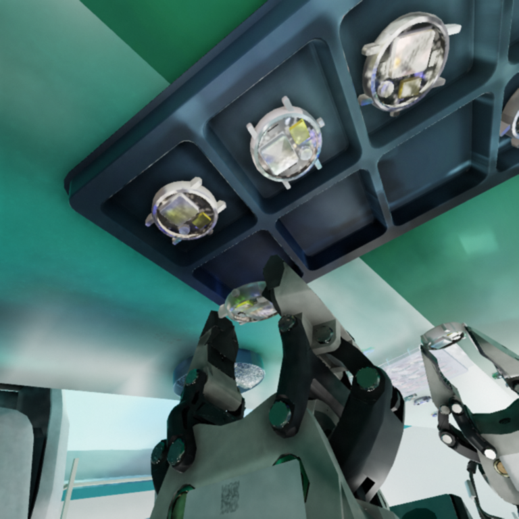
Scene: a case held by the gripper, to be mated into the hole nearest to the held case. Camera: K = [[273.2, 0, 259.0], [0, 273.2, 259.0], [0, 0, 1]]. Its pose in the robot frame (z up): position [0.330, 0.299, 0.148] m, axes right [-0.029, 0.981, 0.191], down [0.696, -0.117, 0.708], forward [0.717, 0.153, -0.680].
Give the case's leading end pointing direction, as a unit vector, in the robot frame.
[-0.15, -0.01, -0.99]

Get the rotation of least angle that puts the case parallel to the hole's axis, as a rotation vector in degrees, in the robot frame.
[1, -9, 0]

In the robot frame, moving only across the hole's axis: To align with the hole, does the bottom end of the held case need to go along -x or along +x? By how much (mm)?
+x, 14.9 mm

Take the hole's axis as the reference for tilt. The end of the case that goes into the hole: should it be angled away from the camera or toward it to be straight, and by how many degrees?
Away from the camera, 8.7°

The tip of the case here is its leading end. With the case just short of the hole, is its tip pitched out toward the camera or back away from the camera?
Out toward the camera

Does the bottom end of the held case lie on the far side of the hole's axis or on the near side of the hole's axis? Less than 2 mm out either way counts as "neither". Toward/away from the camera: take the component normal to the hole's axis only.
near side

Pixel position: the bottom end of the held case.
(254, 295)

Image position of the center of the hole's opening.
(250, 274)

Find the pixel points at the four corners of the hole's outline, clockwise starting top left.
(188, 273), (264, 226), (305, 275), (240, 309)

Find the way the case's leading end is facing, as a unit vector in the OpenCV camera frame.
[-0.20, -0.80, 0.56]

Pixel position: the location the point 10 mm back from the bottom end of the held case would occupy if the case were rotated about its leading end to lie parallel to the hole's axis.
(257, 309)

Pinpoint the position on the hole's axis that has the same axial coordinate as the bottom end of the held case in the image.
(258, 308)

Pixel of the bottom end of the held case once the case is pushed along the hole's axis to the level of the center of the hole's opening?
(247, 260)

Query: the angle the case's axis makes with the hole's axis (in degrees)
8.8°
